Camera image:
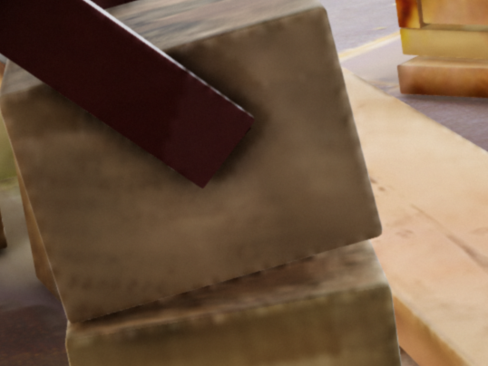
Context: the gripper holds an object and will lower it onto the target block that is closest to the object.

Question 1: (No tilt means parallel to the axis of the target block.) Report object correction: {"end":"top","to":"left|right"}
{"end":"top","to":"right"}
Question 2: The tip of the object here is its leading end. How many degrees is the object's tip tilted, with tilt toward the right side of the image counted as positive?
6°
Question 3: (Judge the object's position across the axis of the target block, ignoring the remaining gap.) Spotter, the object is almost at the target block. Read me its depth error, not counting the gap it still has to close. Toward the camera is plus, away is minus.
-6.5 mm
